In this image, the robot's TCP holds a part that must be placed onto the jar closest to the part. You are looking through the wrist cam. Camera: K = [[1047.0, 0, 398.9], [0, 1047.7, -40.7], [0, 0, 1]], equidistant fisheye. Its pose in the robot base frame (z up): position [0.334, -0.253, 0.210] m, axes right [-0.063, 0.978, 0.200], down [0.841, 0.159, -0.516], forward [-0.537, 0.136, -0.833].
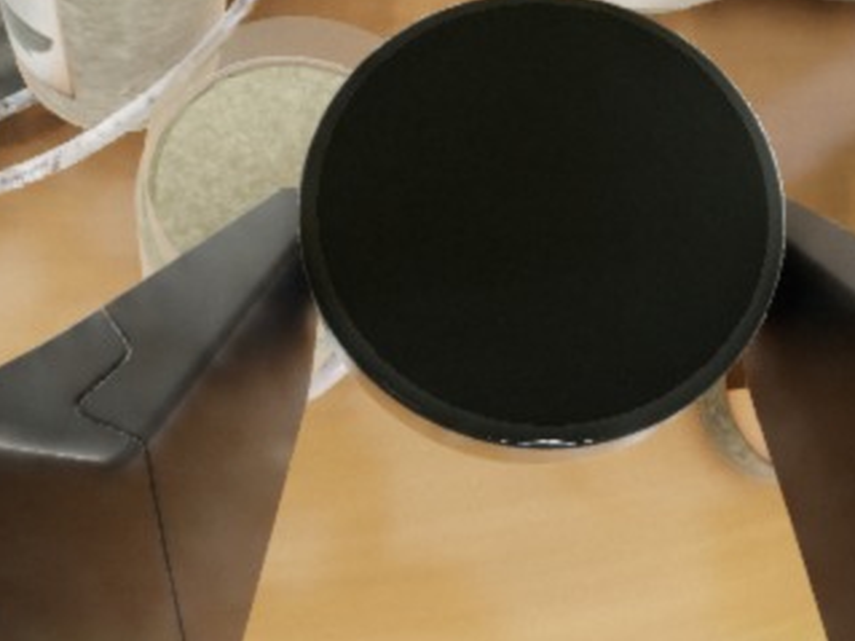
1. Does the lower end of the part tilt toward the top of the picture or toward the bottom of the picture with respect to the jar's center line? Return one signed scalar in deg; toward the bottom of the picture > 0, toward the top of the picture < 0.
+3

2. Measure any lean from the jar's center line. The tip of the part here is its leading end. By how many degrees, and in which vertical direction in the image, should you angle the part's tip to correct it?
3° up

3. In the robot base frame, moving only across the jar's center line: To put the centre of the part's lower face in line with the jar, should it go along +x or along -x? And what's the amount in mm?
-x, 16 mm

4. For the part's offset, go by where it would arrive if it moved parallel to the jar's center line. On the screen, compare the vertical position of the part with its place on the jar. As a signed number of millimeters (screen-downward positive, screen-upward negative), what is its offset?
+17 mm

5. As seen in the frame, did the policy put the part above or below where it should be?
Below

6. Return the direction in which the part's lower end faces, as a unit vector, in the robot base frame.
[0.03, 0.23, -0.97]

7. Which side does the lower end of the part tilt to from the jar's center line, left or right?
Right

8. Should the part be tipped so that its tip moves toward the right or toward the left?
Its tip should move toward the left.

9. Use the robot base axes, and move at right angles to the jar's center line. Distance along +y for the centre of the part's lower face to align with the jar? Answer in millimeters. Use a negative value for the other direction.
-21

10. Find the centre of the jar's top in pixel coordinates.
(295, 192)

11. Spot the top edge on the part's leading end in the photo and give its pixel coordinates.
(522, 47)

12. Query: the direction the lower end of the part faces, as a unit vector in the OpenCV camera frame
[0.02, 0.56, 0.83]

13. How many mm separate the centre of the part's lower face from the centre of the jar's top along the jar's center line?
38 mm

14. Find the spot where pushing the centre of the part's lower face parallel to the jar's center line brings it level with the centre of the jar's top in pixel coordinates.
(442, 322)
